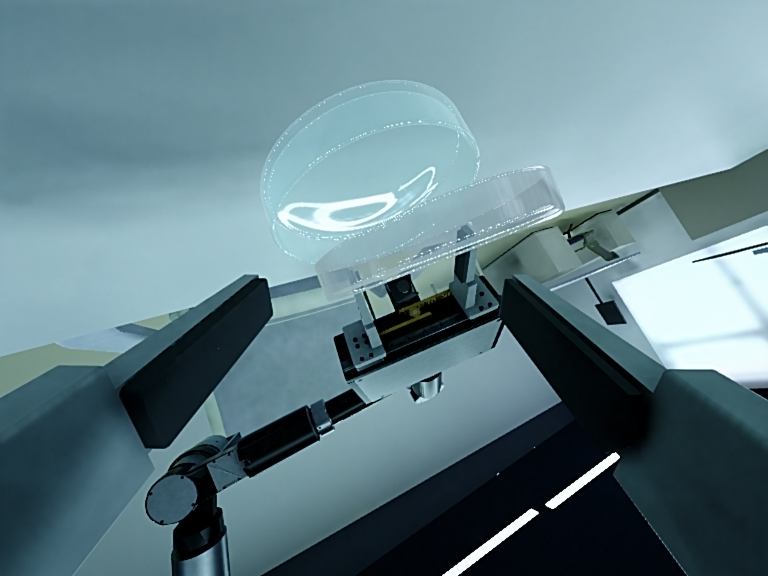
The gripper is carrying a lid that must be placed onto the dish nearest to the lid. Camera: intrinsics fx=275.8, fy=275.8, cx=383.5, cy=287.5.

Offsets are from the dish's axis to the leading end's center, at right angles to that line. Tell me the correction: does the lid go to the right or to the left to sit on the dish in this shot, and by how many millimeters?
To the left, 15.5 millimeters

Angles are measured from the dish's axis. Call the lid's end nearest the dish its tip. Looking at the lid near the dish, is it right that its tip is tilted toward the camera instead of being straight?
Yes

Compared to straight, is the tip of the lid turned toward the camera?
Yes

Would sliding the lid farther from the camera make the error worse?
Yes

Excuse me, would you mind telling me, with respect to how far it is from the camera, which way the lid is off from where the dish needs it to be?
Too far from the camera
